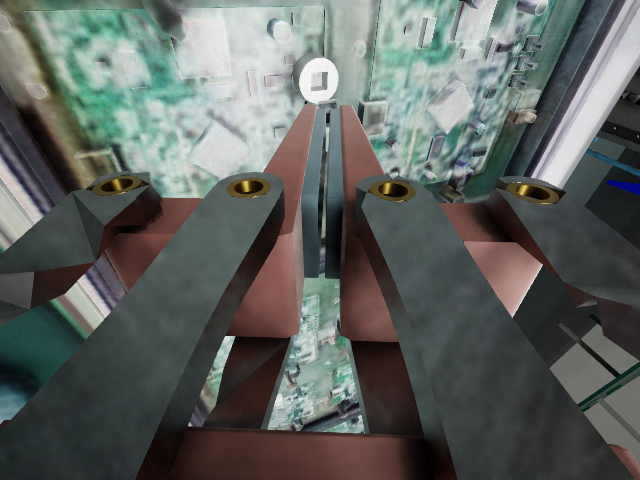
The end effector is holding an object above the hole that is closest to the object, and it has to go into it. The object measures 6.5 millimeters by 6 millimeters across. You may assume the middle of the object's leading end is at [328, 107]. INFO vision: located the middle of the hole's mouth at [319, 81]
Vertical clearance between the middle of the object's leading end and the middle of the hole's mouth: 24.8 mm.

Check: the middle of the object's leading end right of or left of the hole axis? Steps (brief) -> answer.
Leading end at [328, 107], hole at [319, 81]
Gap along the axis ≈ 24.8 mm
Pushed straight in, it lands at [305, 87]
Its miss has a component of 14.4 px left
Scale that way ≈ 2.34 px/mm
Offset = 14.4 / 2.34 = 6.2 mm
Answer: Left
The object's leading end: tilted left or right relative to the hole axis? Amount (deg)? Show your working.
Leading end at [328, 107]
10 mm back along its center line: [328, 117]
If it were straight, that would be at [340, 117]
The difference has a component of 11.5 px left
At about 2.88 px/mm, that's 11.5 / 2.88 = 4.0 mm
Its tail end leans asin(4.0 / 10) = 24° that way, so its leading end points right
Answer: 24° right
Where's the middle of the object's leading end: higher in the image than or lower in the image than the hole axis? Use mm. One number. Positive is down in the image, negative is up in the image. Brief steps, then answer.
Leading end at [328, 107], hole at [319, 81]
Gap along the axis ≈ 24.8 mm
Pushed straight in, it lands at [305, 87]
Its miss has a component of 4.7 px down in the image
Scale that way ≈ 2.68 px/mm
Offset = 4.7 / 2.68 = 1.8 mm
Answer: 1.8
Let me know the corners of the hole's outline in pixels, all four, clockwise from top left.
[310, 73], [327, 71], [327, 89], [310, 91]
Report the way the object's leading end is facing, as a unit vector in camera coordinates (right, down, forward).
[0.04, -0.64, 0.77]
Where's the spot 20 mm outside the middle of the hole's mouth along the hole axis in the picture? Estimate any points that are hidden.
[339, 96]
